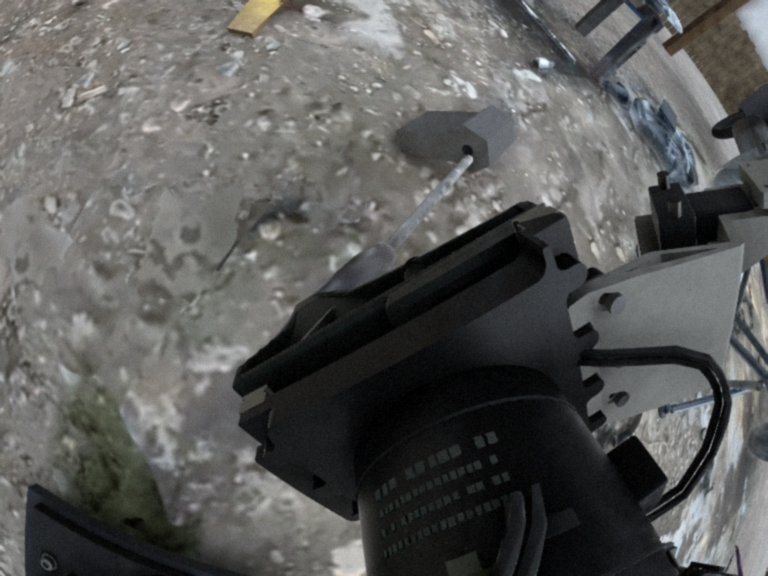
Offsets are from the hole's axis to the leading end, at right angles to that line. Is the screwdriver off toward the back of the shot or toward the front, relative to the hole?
Toward the back
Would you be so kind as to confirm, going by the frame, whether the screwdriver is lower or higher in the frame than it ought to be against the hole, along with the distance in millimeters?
Lower, 6.5 mm
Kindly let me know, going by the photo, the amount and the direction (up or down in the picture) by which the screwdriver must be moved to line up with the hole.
Up, 6.5 mm
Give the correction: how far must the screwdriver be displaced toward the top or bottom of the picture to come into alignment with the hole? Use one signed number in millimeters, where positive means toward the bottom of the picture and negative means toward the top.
-6.5 mm
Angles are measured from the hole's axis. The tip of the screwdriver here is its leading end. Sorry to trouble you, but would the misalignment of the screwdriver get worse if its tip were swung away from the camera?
Yes
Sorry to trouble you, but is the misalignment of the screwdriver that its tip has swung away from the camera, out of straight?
Yes
